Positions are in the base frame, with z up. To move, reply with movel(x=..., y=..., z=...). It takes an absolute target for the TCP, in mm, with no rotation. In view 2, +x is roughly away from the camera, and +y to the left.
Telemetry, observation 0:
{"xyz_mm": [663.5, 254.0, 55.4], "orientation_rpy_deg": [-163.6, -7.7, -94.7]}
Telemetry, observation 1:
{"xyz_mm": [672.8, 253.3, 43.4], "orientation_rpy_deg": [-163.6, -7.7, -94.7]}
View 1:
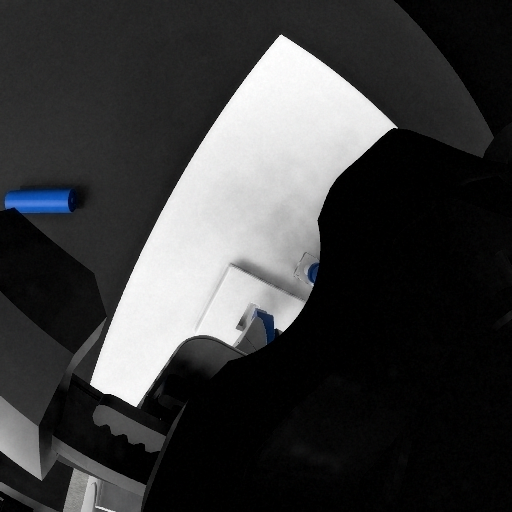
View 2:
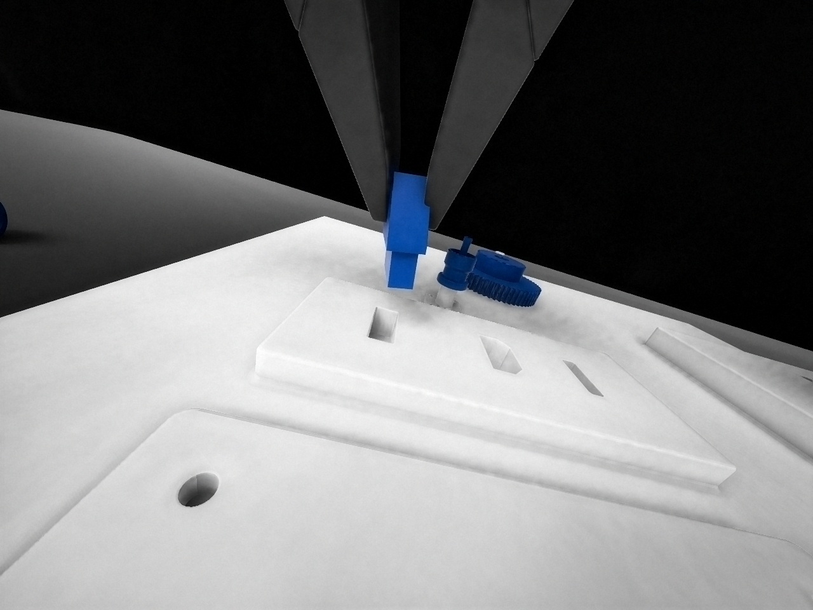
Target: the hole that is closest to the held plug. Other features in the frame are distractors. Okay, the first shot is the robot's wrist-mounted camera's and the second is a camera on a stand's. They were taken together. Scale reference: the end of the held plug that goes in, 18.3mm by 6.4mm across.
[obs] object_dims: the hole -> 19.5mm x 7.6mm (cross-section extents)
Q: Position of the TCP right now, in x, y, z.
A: [672.8, 253.3, 43.4]
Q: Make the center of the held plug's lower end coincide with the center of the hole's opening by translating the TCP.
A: movel(x=670.7, y=253.2, z=28.9)
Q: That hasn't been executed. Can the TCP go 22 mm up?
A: movel(x=672.8, y=253.3, z=65.4)
